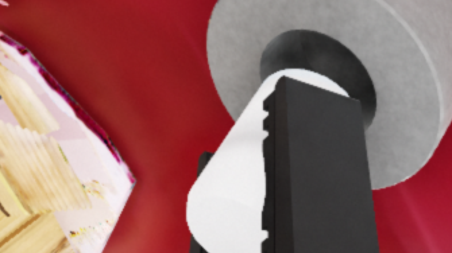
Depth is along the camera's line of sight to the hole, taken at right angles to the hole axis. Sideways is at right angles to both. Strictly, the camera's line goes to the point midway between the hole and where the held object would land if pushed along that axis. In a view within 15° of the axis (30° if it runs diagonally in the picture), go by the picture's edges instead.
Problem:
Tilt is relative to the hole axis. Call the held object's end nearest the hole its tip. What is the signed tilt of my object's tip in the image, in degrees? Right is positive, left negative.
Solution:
-6°
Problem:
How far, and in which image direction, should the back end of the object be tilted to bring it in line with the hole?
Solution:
6° to the left
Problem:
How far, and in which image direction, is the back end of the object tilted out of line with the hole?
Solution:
6° to the right
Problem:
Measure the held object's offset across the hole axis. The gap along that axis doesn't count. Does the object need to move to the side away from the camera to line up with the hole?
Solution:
No
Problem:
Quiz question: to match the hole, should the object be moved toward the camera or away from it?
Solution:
Toward it
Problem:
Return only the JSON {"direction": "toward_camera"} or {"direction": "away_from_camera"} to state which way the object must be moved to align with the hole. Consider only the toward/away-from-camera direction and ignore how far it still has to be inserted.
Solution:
{"direction": "toward_camera"}
